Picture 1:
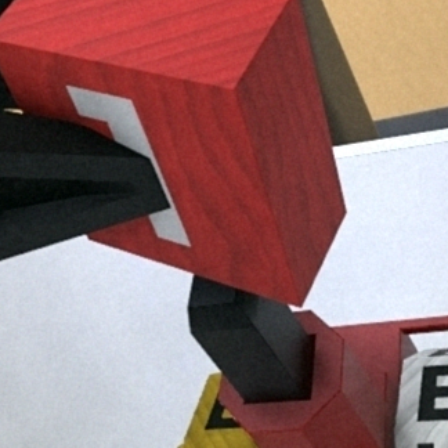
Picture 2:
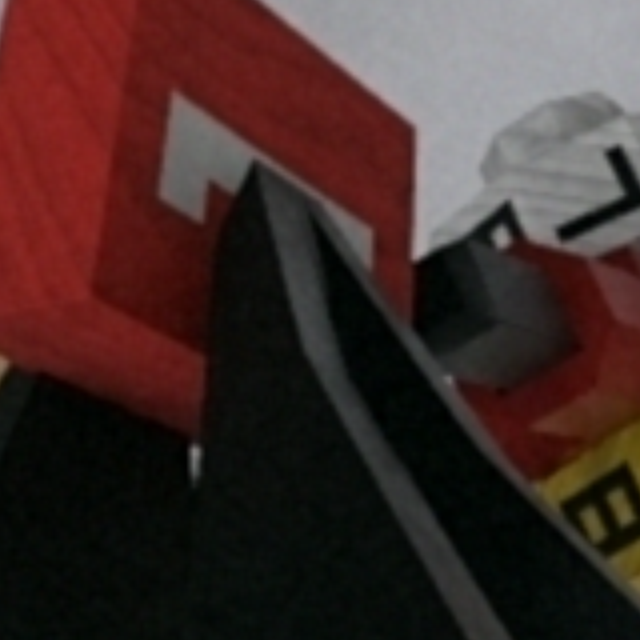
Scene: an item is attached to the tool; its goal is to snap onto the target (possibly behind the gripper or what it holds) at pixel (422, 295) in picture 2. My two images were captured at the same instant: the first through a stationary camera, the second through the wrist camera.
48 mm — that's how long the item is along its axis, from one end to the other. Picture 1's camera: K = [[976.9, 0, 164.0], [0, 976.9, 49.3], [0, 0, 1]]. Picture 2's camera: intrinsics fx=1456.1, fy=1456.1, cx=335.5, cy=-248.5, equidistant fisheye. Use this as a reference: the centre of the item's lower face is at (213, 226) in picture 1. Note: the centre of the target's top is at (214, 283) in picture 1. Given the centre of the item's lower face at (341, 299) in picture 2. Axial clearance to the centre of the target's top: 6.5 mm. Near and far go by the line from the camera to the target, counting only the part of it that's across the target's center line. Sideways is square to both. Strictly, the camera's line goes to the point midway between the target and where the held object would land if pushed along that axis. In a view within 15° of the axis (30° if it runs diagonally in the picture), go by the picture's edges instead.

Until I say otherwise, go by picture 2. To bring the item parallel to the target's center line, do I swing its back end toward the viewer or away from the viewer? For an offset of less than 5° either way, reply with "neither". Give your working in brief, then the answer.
Leading end at (341, 299)
30 mm back along its center line: (170, 192)
If it were straight, that would be at (179, 245)
The difference has a component of 30.6 px away from the viewer
At about 7.9 px/mm, that's 30.6 / 7.9 = 3.9 mm
Its back end leans asin(3.9 / 30) = 7° that way, so its leading end points toward the viewer
Final answer: Toward

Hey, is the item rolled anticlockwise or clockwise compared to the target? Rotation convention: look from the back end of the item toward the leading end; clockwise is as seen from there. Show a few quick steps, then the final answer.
Across its leading end, its midline runs from (331, 467) to (350, 145)
Matched to the target, that would run from (369, 457) to (317, 158)
So it's rolled about 14° clockwise
Final answer: Clockwise

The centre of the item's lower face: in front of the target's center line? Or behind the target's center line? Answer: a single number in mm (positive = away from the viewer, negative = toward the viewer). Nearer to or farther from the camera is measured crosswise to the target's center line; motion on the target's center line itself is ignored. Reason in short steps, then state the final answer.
Picture 2: leading end at (341, 299), target at (422, 295)
Picture 1: leading end at (213, 226), target at (214, 283)
Let g be the gap along the axis, d the offset away from picture 2's camera, and s the offset downward in picture 2
s ≈ 3.3 mm
In picture 2 it looks 8.3 mm out along the axis: 0.5 g + 0.86 d - 0.02 s = 8.3
In picture 1 it looks 7.4 mm out along the axis: 0.68 g + 0.1 d + 0.73 s = 7.4
Solving: g = 6.5 mm, d = 6.0 mm
Final answer: 6.0

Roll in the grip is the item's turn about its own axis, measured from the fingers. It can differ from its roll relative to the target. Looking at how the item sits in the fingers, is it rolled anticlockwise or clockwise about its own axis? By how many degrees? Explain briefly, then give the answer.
Across its leading end, its midline runs from (331, 467) to (350, 145)
Square in the fingers, that would run from (374, 455) to (313, 160)
So it's rolled about 15° clockwise
Final answer: 15° clockwise

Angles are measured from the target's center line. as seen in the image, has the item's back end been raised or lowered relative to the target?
it's been raised.

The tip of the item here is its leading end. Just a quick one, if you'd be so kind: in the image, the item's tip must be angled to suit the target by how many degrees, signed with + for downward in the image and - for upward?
-9°

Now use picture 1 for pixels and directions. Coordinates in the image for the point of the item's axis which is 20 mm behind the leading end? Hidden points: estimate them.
(184, 148)

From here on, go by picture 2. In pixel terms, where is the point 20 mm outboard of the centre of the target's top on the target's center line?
(329, 263)

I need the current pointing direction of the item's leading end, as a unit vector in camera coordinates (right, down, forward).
[0.56, 0.60, 0.57]

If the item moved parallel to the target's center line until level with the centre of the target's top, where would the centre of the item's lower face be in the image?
(370, 308)

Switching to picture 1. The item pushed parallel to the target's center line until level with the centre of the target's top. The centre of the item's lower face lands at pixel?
(229, 249)

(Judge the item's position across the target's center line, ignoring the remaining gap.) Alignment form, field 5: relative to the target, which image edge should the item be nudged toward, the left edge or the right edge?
Left edge

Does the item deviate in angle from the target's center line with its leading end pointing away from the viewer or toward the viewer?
Away

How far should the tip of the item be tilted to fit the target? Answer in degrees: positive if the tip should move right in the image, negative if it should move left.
+9°

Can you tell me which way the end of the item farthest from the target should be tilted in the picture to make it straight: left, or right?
Left
